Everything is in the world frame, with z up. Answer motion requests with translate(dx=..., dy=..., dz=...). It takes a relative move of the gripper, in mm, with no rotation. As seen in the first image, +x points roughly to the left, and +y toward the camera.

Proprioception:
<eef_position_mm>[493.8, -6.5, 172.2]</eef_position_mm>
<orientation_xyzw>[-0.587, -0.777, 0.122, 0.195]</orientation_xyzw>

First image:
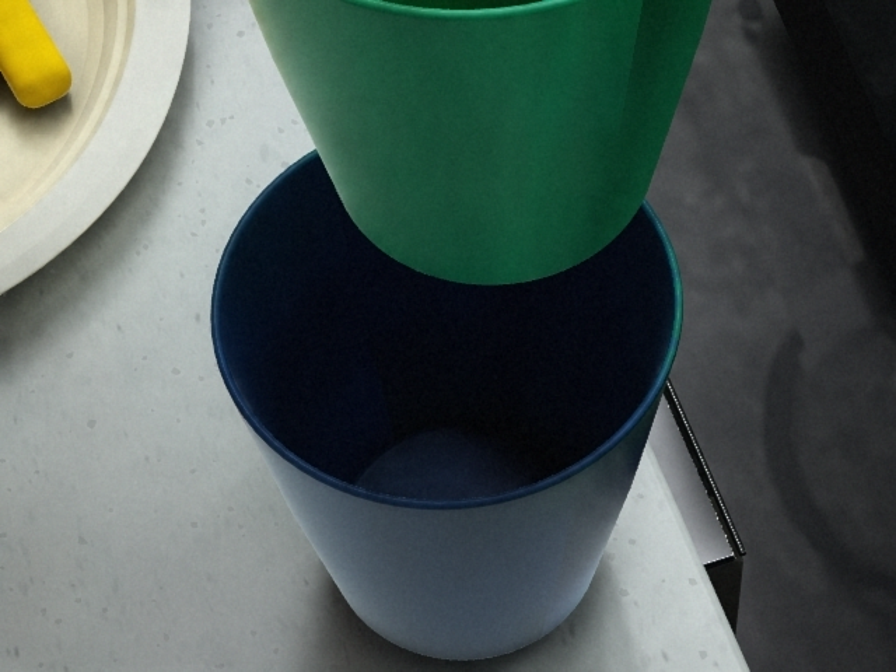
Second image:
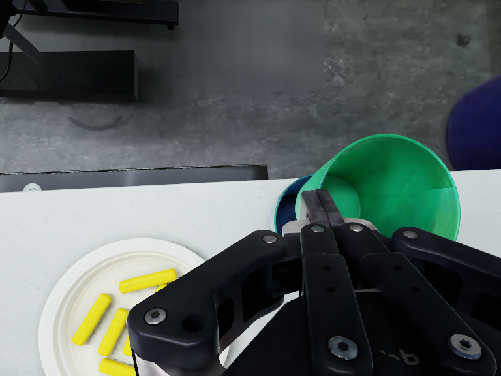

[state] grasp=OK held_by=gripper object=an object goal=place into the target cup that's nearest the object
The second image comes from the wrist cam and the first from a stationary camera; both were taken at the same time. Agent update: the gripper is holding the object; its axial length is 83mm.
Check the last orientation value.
[-0.587, -0.777, 0.122, 0.195]
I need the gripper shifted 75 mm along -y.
translate(dx=0.0, dy=-75.0, dz=0.0)
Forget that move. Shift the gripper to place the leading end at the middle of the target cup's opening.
translate(dx=9.2, dy=7.5, dz=-30.5)
